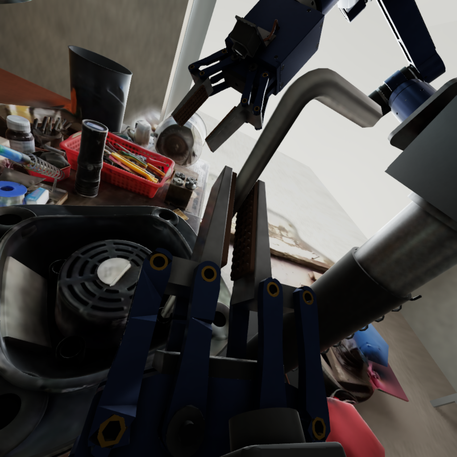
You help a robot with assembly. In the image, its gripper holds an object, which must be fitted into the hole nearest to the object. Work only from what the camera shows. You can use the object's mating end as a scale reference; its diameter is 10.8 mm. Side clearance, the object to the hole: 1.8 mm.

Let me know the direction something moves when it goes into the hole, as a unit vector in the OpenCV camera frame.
[-0.42, 0.72, 0.55]
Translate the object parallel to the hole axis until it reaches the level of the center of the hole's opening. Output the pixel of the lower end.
[164, 316]
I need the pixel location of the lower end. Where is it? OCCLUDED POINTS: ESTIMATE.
[164, 314]
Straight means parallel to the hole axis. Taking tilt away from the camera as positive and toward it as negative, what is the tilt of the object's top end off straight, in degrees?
-5°
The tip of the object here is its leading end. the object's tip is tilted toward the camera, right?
no
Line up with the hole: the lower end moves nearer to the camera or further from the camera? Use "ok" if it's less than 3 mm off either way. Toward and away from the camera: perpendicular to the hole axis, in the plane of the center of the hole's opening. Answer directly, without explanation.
ok
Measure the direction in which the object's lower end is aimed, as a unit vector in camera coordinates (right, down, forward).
[-0.43, 0.66, 0.62]
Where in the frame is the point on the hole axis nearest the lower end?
[164, 314]
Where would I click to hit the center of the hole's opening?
[164, 315]
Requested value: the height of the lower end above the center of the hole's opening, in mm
2.9
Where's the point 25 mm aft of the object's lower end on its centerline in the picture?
[171, 304]
